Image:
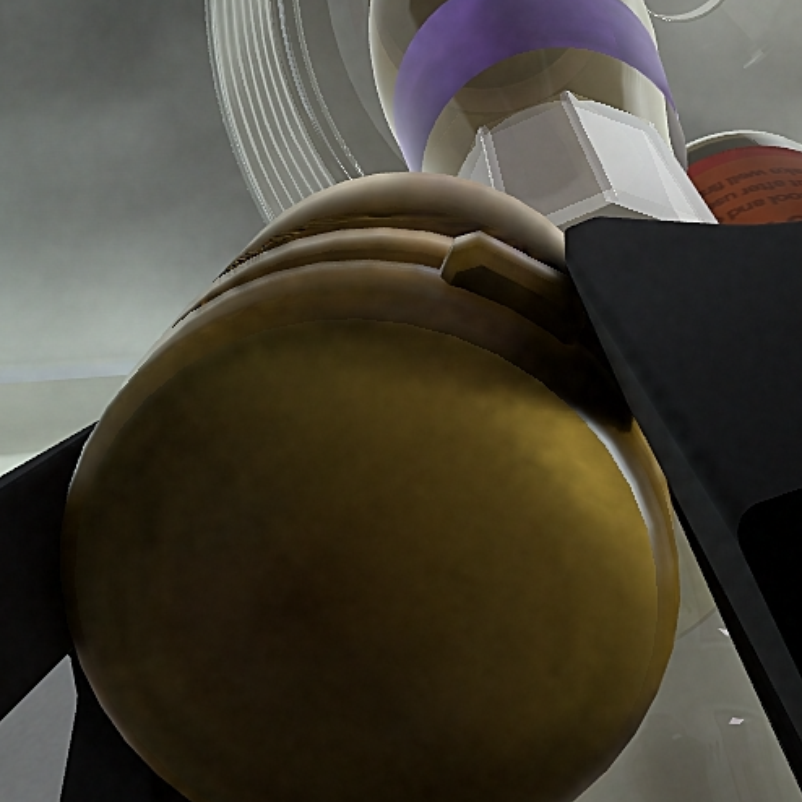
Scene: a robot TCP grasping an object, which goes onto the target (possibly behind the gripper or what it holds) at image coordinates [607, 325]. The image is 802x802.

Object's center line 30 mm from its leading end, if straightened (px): (424, 658)
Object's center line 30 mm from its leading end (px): (367, 569)
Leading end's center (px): (413, 376)
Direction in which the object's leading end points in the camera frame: [0.09, -0.20, 0.98]
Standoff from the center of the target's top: 17.7 mm
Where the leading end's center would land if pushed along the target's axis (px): (410, 277)
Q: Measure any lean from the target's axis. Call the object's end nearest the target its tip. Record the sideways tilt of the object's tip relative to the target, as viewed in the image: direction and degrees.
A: Right, 4°
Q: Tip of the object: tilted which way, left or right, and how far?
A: 4° to the right
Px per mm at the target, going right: 10.4
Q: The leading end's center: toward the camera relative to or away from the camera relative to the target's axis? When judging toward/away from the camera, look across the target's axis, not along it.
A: Toward
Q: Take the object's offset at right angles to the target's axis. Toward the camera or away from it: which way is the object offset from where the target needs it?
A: Toward
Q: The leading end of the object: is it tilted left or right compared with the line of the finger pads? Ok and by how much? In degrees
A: Right, 1°
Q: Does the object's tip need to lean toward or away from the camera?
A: It needs to lean toward the camera.
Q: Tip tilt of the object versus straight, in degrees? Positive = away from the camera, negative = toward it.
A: +12°
